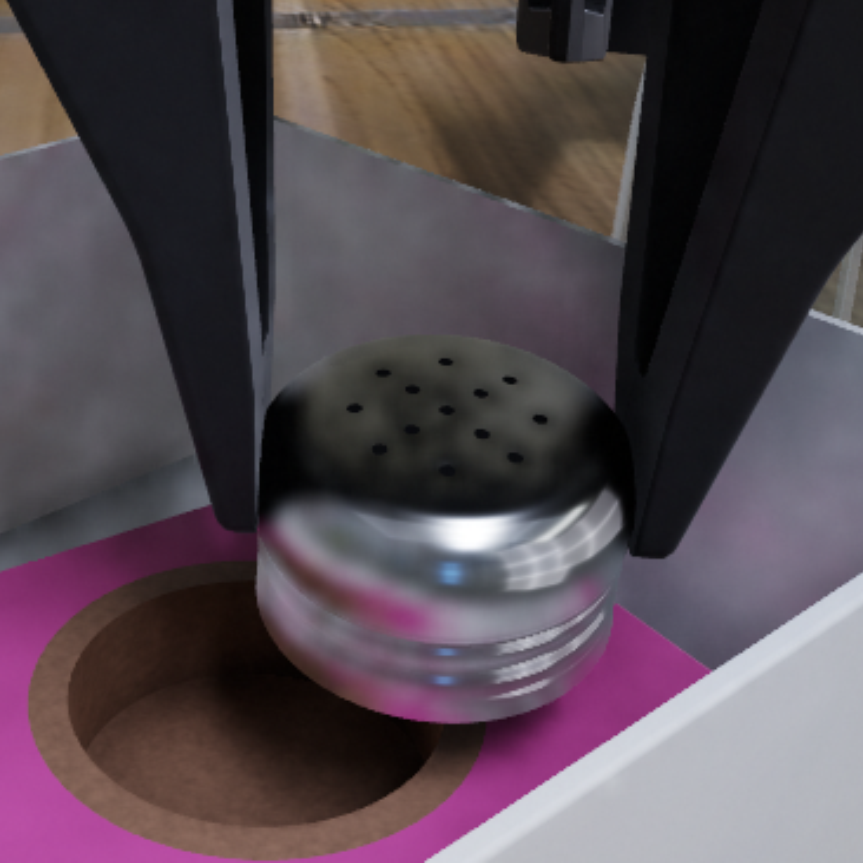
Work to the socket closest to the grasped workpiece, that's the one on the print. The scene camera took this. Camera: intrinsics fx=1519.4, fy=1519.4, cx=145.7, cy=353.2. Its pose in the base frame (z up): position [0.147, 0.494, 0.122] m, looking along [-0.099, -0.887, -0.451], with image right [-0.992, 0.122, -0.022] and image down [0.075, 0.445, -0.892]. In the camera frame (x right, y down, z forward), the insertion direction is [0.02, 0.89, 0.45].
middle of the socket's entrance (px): [254, 690]
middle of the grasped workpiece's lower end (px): [431, 590]
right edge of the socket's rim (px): [445, 704]
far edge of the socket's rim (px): [267, 581]
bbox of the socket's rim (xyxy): [67, 580, 444, 827]
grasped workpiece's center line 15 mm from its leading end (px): [442, 467]
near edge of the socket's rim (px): [238, 826]
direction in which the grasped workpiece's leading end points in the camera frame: [0.04, 0.82, 0.56]
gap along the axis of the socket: 11.5 mm
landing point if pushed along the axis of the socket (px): [424, 686]
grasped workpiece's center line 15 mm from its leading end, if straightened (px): [441, 455]
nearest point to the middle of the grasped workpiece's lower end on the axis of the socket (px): [255, 595]
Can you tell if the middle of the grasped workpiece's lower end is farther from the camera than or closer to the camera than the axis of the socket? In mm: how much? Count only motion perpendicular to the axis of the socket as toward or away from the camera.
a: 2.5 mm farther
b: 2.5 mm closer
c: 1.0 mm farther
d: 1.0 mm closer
a
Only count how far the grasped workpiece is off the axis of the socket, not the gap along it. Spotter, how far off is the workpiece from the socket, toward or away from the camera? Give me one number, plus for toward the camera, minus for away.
-2.5 mm
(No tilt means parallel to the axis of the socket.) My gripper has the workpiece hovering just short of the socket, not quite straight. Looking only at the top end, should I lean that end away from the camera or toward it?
Away from the camera.
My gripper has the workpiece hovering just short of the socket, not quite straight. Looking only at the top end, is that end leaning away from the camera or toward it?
Toward the camera.
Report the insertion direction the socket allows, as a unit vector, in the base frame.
[0.00, 0.00, -1.00]
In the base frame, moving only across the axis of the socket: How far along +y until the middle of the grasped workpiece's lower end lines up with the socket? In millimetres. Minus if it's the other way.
-1.8
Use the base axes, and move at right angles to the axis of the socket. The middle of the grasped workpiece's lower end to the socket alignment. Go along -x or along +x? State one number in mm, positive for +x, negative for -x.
16.6
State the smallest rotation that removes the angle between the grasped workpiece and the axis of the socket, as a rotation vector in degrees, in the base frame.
[7, -2, 0]
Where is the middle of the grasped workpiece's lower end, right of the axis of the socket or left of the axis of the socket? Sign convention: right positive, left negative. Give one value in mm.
16.5
